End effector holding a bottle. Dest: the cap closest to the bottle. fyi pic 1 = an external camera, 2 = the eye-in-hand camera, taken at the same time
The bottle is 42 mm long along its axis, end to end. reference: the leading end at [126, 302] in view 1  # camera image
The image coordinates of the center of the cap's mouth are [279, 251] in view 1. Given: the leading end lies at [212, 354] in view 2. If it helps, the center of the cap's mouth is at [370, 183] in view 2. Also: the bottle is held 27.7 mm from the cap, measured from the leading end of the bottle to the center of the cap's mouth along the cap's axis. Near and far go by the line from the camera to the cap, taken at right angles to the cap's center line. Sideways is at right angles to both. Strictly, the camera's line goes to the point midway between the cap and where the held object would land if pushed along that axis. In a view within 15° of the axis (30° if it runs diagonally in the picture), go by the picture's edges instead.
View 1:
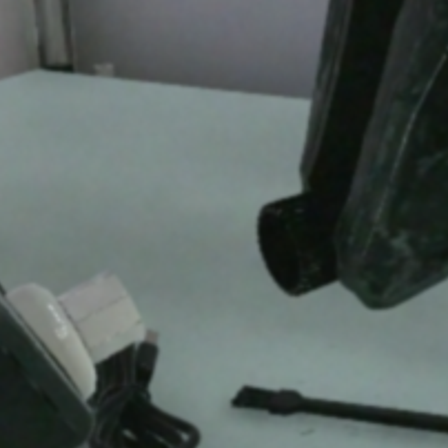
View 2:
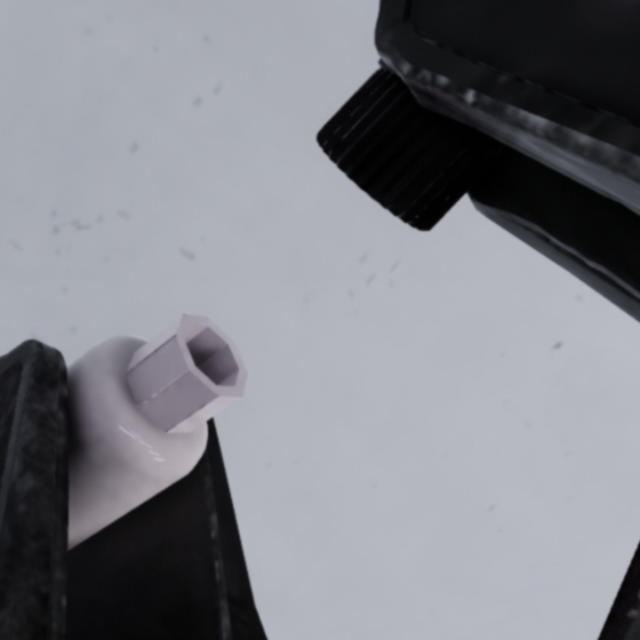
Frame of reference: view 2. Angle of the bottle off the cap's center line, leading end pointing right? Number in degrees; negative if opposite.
8
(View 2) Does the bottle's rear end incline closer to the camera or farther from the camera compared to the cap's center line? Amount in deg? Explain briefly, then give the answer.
Leading end at [212, 354]
20 mm back along its center line: [109, 430]
If it were straight, that would be at [113, 458]
The difference has a component of 13.2 px farther from the camera
At about 4.04 px/mm, that's 13.2 / 4.04 = 3.3 mm
Its rear end leans asin(3.3 / 20) = 9° that way, so its leading end points closer to the camera
Answer: farther, 9°
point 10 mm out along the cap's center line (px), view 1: [225, 270]
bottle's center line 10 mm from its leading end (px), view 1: [70, 334]
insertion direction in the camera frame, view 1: [0.88, -0.31, 0.35]
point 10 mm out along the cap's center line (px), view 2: [308, 247]
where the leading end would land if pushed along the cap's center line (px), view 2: [373, 186]
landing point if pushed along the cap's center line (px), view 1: [279, 249]
